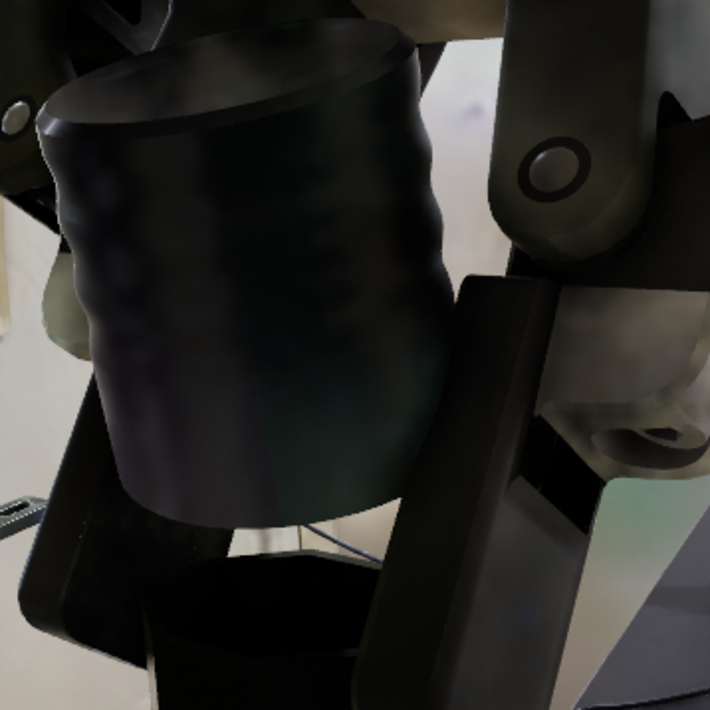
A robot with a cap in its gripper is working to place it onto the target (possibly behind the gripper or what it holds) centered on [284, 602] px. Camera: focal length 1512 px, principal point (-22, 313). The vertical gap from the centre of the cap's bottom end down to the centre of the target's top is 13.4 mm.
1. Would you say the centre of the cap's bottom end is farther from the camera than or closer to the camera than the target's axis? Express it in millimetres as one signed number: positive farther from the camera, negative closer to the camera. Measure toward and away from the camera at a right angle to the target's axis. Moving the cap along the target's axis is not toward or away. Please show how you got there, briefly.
Lower end at (290, 439), target at (284, 602)
Gap along the axis ≈ 13.4 mm
Pushed straight on, it lands at (300, 582)
Its miss has a component of 19.2 px farther from the camera
Scale that way ≈ 4.38 px/mm
Offset = 19.2 / 4.38 = 4.4 mm
So: 4.4
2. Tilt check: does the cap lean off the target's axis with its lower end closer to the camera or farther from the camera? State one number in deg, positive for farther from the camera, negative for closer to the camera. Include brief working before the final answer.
If it were straight, the cap would be seen about 73° from end-on
It's seen about 64° from end-on
Its back end leans 73 - 64 = 9° closer to the camera, so its lower end points farther from the camera
So: 9
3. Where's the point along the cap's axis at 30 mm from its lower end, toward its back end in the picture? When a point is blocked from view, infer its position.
(228, 114)
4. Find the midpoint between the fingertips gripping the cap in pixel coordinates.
(256, 696)
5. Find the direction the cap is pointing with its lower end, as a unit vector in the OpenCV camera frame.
[0.24, 0.92, 0.32]
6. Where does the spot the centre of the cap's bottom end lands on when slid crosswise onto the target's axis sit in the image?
(273, 455)
